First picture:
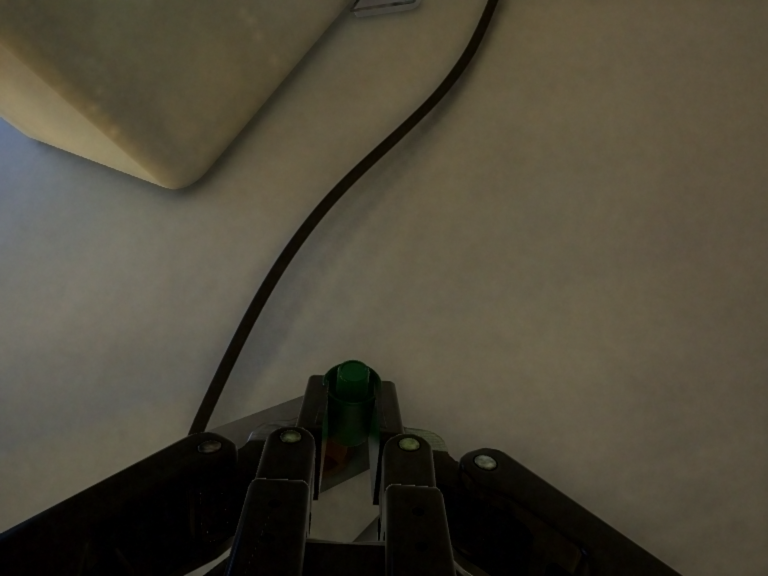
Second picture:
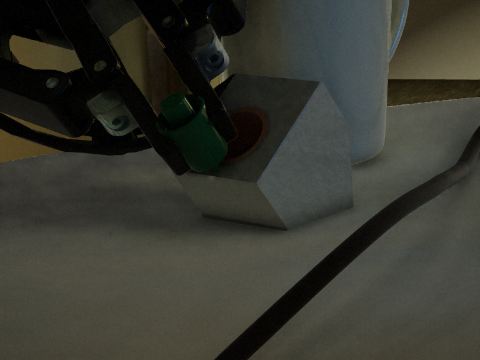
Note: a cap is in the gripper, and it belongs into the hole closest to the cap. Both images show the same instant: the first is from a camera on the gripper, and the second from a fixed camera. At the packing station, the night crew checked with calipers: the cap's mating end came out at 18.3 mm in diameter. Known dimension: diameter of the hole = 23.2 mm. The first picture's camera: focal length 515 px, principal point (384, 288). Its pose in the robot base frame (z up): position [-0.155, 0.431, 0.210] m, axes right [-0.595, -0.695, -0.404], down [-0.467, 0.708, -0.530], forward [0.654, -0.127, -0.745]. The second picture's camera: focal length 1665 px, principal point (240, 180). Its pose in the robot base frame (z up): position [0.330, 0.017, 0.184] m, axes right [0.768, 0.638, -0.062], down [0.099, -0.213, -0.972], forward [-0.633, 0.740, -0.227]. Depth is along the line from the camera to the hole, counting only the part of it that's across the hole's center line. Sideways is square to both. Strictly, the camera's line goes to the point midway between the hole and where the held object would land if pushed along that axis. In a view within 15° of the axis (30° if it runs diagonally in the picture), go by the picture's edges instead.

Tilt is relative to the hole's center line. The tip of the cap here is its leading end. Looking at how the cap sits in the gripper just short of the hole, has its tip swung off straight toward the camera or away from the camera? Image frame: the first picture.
Its tip has swung 4° away from the camera.

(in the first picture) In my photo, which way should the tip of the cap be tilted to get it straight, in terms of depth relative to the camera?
Toward the camera

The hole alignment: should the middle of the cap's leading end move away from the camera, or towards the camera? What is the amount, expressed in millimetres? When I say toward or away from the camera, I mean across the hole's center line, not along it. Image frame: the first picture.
towards, 5.4 mm

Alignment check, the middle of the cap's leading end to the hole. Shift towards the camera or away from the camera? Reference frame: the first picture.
towards
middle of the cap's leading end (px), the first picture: (348, 428)
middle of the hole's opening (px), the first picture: (312, 444)
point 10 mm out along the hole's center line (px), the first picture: (313, 423)
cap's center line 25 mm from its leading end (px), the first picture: (353, 375)
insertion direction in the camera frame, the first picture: [-0.11, 0.85, 0.51]
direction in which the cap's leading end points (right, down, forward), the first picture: [-0.10, 0.81, 0.57]
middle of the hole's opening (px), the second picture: (233, 135)
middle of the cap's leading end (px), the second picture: (209, 156)
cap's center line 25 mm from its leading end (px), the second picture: (175, 106)
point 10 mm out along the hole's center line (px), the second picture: (221, 117)
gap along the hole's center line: 3.0 mm
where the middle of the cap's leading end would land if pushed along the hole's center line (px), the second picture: (212, 161)
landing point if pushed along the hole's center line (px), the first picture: (347, 434)

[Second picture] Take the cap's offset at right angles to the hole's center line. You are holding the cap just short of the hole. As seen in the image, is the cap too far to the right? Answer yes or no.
No

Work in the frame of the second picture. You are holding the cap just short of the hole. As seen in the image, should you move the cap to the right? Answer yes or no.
Yes
